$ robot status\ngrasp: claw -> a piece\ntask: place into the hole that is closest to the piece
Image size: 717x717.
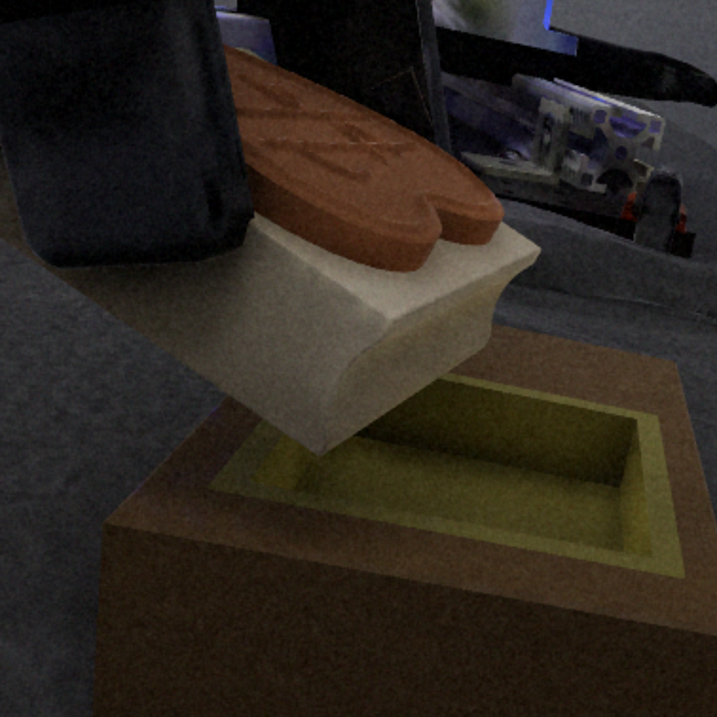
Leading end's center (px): [249, 280]
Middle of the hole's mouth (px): [475, 444]
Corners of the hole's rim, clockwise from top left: [340, 358], [636, 418], [653, 558], [249, 481]
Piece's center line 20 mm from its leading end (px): [315, 140]
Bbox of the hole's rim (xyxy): [249, 358, 653, 558]
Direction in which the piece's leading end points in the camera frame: [-0.52, 0.77, 0.38]
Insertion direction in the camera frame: [-0.21, 0.91, 0.35]
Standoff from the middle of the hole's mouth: 22 mm
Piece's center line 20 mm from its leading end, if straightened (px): [265, 117]
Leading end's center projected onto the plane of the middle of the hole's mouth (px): [232, 443]
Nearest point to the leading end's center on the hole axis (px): [502, 300]
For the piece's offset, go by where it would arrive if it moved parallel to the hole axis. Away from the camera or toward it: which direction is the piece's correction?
Away from the camera.
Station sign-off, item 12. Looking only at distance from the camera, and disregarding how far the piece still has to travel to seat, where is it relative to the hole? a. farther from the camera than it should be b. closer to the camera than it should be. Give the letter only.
b
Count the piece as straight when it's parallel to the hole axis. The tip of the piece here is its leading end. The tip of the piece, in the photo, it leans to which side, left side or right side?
left
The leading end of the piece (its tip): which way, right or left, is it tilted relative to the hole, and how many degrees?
Left, 18°
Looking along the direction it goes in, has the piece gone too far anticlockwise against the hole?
No
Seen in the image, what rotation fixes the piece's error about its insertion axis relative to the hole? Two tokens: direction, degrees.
anticlockwise 14
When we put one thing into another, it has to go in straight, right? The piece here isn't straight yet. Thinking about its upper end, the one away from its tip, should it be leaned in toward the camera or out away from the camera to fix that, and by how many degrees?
Out away from the camera, 7 degrees.
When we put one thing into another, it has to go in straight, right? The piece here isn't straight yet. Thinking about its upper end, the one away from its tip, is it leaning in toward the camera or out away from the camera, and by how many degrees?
In toward the camera, 7 degrees.
